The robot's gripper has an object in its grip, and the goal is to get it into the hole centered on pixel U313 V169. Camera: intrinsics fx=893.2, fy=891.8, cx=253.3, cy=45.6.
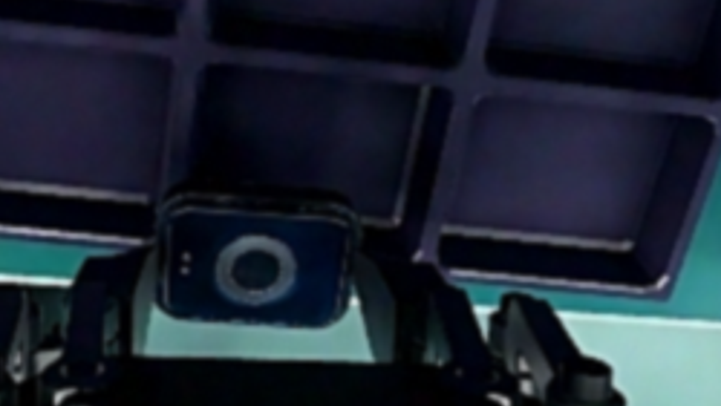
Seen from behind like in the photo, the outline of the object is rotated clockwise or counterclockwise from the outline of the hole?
counterclockwise
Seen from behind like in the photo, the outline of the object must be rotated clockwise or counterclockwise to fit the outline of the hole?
clockwise
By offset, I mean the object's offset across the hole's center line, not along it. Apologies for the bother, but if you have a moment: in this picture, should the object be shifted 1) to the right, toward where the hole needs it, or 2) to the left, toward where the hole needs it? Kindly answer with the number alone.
1
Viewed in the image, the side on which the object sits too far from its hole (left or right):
Left
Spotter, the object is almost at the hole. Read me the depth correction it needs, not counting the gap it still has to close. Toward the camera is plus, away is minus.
+13 mm
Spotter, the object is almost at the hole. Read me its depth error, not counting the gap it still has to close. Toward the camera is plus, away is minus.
-13 mm
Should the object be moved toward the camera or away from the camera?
toward the camera
